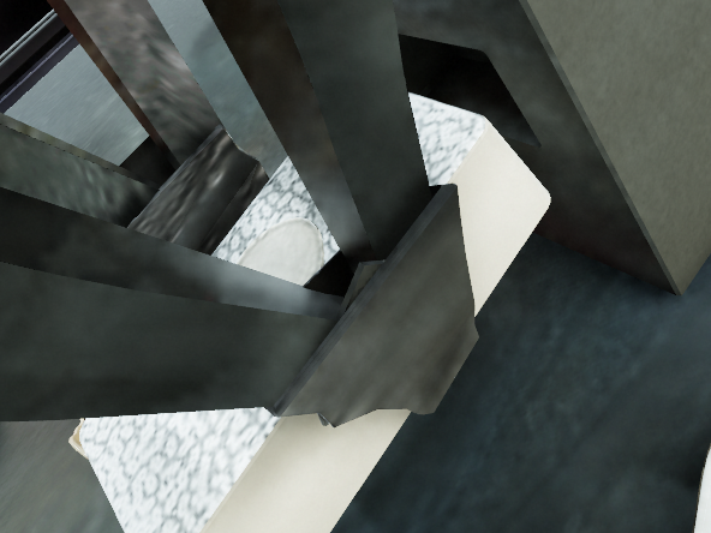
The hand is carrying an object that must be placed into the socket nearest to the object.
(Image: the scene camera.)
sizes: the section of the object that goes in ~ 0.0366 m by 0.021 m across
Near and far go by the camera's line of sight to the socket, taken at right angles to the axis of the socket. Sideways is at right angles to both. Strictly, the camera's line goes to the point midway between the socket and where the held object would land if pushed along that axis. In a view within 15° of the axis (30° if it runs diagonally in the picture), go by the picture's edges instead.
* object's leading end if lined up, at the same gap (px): (412, 117)
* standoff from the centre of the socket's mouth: 8.3 mm
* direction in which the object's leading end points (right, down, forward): [0.56, -0.80, 0.20]
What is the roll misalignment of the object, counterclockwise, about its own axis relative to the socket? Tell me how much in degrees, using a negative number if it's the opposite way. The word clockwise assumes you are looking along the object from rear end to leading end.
0
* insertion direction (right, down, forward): [0.60, -0.75, 0.27]
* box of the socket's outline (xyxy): [350, 24, 544, 149]
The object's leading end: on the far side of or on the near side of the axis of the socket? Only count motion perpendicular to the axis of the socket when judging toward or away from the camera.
near side
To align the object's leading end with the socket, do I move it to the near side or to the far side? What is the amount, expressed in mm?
far side, 8.1 mm
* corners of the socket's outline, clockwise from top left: (350, 24), (484, 51), (544, 149), (412, 107)
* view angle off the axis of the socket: 70°
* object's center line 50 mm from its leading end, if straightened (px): (234, 383)
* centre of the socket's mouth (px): (442, 83)
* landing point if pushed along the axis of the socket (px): (481, 95)
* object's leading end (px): (450, 131)
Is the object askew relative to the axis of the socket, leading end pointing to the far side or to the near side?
near side
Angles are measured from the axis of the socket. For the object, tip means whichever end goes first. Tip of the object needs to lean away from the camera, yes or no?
Yes
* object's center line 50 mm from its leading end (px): (257, 395)
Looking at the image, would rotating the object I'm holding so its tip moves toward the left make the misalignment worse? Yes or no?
Yes
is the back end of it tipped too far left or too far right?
right
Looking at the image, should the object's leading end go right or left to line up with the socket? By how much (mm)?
left, 6.2 mm
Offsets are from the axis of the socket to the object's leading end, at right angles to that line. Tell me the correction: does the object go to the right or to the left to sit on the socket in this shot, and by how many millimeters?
To the left, 6.2 millimeters
